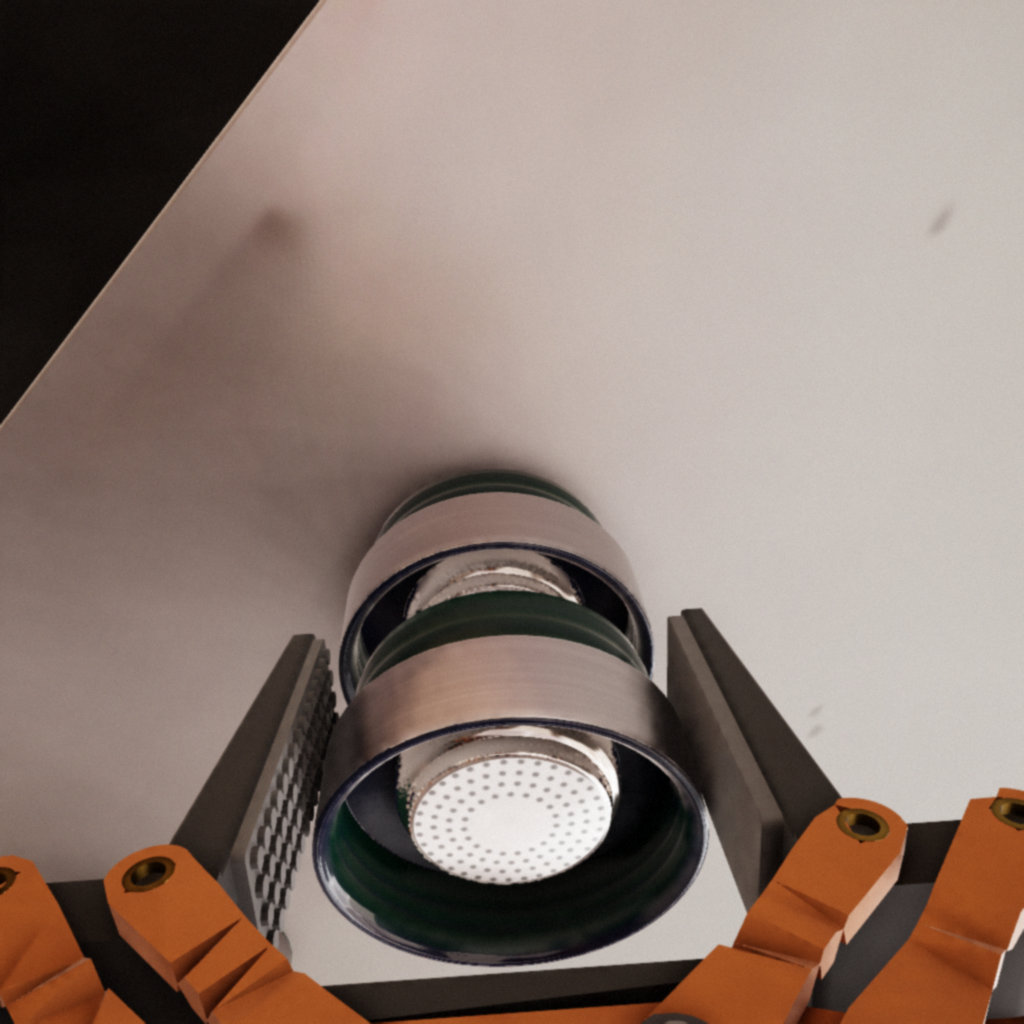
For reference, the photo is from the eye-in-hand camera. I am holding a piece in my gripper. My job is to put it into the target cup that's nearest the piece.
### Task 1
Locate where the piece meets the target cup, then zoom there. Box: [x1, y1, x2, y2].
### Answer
[290, 430, 820, 960]
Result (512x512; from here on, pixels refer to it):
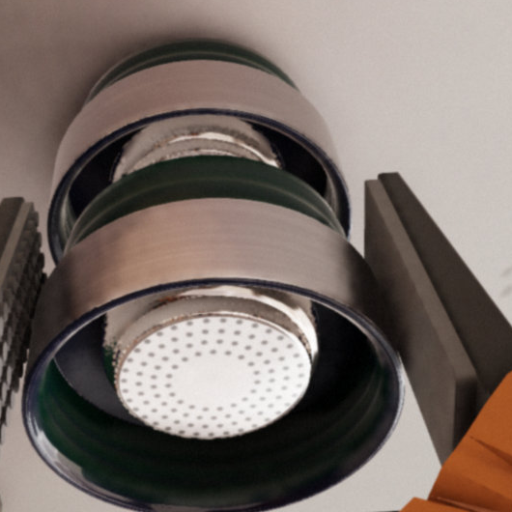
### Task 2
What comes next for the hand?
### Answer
Shift the piece 0.6 mm to the left. Then guide it straight in.
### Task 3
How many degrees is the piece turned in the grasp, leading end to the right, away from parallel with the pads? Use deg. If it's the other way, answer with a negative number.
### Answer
0
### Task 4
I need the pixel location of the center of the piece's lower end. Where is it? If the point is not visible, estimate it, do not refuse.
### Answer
(206, 262)
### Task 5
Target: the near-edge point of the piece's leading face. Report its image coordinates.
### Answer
(198, 153)
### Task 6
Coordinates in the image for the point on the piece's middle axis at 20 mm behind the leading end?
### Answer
(210, 337)
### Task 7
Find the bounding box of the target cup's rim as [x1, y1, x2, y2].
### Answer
[54, 115, 344, 333]
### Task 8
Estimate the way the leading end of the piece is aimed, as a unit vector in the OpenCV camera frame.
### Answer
[-0.05, -0.55, 0.83]
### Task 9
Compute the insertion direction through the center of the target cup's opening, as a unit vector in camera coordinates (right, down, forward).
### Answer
[-0.06, -0.54, 0.84]
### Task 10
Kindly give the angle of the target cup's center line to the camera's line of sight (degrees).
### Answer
43
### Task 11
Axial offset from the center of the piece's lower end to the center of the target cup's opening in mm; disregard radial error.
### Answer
8.4 mm
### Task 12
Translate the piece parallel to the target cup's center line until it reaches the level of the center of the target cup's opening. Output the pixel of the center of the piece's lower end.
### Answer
(204, 235)
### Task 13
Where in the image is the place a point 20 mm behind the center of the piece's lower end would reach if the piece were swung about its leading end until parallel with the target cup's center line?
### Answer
(211, 336)
